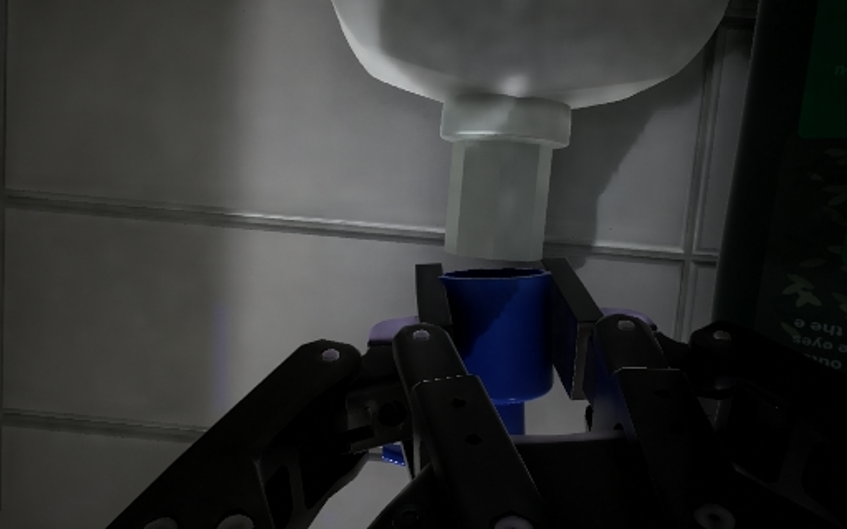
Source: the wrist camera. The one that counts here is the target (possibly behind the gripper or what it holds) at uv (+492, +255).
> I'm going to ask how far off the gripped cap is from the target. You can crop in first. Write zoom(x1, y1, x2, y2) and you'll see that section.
zoom(370, 230, 630, 490)
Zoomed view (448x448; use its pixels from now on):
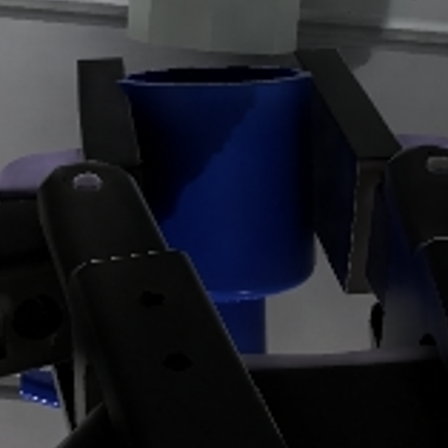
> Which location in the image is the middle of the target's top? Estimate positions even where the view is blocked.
[210, 44]
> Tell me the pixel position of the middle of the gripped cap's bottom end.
[212, 74]
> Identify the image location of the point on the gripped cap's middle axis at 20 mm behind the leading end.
[216, 203]
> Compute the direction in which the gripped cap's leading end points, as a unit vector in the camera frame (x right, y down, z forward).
[-0.04, -1.00, -0.08]
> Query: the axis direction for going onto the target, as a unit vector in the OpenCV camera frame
[0.08, -0.99, -0.10]
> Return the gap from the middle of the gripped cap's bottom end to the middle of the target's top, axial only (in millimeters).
4.7
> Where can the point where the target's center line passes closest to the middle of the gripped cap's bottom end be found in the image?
[207, 75]
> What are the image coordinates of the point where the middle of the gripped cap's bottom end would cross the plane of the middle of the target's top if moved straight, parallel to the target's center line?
[215, 43]
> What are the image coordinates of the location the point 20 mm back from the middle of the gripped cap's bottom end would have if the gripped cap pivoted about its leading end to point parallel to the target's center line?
[200, 203]
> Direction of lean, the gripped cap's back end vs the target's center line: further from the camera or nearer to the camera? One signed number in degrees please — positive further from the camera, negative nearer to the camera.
0
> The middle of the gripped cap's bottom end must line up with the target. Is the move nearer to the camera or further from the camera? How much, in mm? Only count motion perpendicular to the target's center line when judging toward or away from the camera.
Can't tell exactly from this view: somewhere between 15.0 mm nearer and 9.0 mm further. I'd look again from closer, or from another side.
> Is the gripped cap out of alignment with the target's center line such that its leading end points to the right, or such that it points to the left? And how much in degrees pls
7 deg left
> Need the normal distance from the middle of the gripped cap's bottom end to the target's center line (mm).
2.7
